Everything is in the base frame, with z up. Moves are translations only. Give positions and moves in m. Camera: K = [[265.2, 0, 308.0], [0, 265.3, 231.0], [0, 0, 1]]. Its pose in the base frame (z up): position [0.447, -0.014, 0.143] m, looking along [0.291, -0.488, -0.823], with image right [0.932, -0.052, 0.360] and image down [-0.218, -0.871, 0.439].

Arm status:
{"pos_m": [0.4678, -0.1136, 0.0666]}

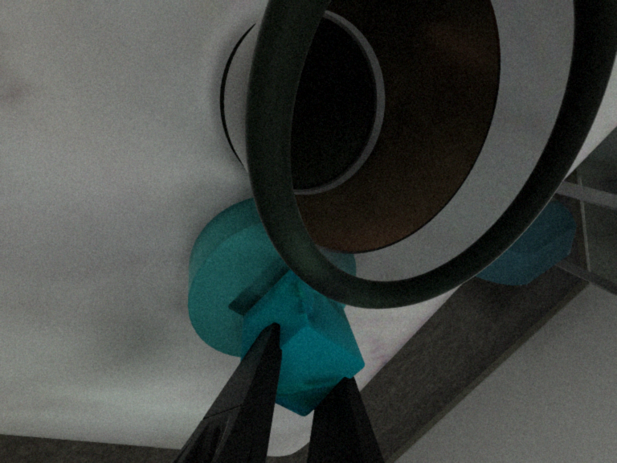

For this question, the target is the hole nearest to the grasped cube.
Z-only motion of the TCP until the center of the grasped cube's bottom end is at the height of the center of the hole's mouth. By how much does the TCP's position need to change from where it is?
[0.0000, 0.0000, -0.0090]
